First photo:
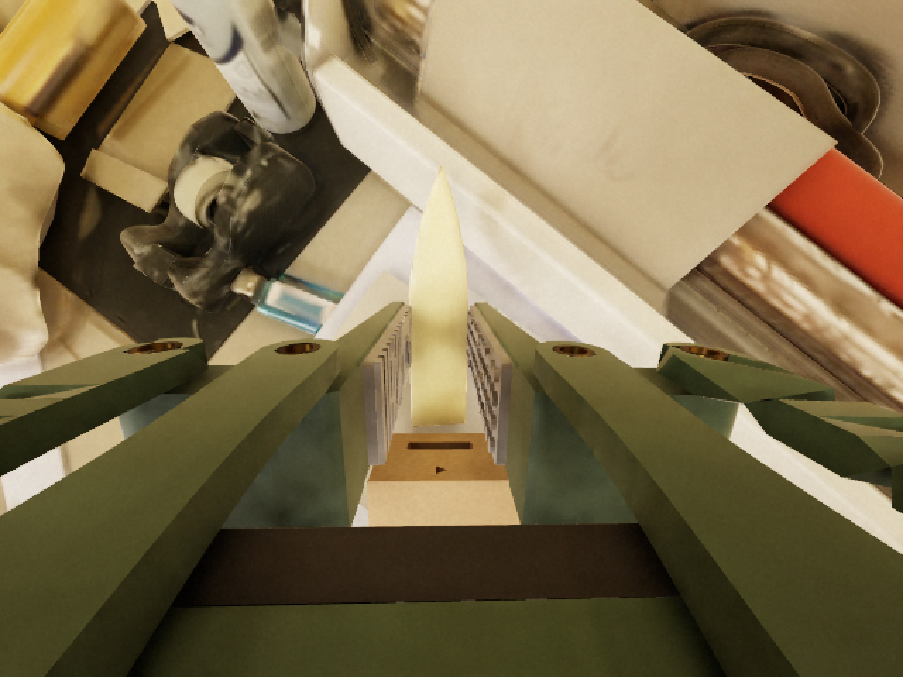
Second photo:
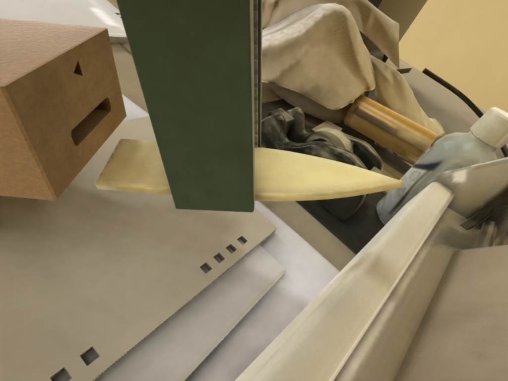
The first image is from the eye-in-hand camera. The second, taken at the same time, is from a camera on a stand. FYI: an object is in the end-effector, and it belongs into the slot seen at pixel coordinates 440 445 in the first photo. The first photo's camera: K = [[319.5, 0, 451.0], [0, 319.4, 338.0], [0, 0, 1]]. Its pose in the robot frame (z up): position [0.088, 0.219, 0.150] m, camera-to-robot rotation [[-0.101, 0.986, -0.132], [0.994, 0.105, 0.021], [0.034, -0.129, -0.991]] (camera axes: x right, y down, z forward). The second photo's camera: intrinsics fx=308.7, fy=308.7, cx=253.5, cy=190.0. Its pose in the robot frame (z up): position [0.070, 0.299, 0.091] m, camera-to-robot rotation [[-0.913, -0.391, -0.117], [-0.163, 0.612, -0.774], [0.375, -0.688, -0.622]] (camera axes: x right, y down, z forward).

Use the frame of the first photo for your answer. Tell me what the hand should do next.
Twist the object 9 deg clockwise, as seen from its rear end. Shift the object 0.6 mm right and 16.4 mm to the near side. Then guide it straight in.
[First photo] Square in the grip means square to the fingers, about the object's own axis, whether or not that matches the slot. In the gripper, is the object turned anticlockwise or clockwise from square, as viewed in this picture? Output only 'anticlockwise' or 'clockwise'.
anticlockwise
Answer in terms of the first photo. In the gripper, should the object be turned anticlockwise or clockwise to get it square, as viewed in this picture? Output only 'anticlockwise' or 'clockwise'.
clockwise
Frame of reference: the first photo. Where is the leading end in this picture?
(438,424)
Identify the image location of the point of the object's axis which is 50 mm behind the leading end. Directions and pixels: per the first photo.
(439,304)
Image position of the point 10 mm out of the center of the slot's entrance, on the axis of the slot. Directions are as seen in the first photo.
(440,420)
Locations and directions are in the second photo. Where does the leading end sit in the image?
(108,162)
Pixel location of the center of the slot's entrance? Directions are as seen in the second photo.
(93,119)
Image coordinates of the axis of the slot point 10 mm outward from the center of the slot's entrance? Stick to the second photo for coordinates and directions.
(125,122)
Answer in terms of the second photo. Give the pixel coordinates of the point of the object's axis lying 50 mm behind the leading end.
(254,172)
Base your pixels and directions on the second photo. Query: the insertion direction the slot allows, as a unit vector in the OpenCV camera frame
[-1.00, -0.09, 0.01]
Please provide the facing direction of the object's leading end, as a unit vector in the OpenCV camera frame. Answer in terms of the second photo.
[-1.00, -0.07, 0.03]
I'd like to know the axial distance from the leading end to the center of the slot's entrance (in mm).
0.5 mm
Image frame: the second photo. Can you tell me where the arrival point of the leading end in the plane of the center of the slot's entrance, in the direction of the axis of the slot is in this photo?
(107,162)
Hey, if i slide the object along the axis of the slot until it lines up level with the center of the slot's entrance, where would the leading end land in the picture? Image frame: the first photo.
(438,425)
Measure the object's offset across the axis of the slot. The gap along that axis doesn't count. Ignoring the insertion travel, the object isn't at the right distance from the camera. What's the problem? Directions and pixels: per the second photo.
It's too far from the camera.
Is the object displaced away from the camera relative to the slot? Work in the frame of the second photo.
Yes
